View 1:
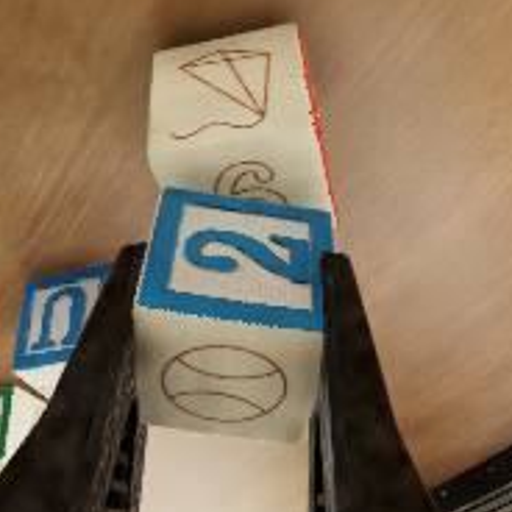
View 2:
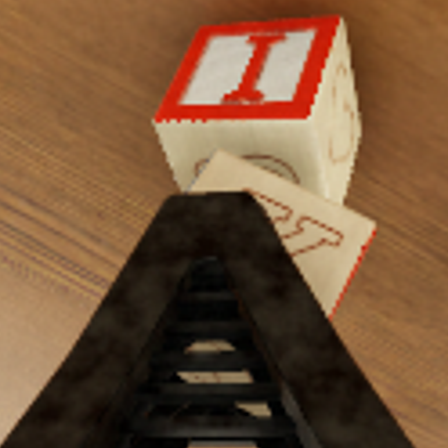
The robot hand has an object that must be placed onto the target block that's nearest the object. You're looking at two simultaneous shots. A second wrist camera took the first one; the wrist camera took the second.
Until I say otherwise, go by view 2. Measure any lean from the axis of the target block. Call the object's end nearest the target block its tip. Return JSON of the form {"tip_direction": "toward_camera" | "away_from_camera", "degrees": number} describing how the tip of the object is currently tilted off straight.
{"tip_direction": "toward_camera", "degrees": 8.0}
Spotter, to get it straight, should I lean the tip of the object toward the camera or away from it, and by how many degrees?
Away from the camera, 8.0°
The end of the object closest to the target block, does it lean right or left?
It leans right.
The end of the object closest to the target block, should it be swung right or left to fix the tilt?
It should be swung left.
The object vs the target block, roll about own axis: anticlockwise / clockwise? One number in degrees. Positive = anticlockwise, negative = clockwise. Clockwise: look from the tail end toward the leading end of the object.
-22.1
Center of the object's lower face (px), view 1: [235, 258]
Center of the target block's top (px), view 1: [248, 198]
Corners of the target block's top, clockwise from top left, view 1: [142, 159], [316, 125], [340, 231], [190, 258]
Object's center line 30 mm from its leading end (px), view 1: [223, 385]
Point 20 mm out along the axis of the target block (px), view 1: [254, 290]
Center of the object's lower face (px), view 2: [284, 226]
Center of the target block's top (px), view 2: [245, 181]
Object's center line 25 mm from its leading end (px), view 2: [218, 336]
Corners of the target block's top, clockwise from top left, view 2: [149, 121], [310, 118], [336, 237], [194, 230]
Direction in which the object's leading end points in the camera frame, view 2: [0.50, -0.76, 0.42]
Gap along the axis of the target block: 6.8 mm
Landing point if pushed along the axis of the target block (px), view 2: [292, 199]
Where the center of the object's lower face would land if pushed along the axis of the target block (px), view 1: [233, 230]
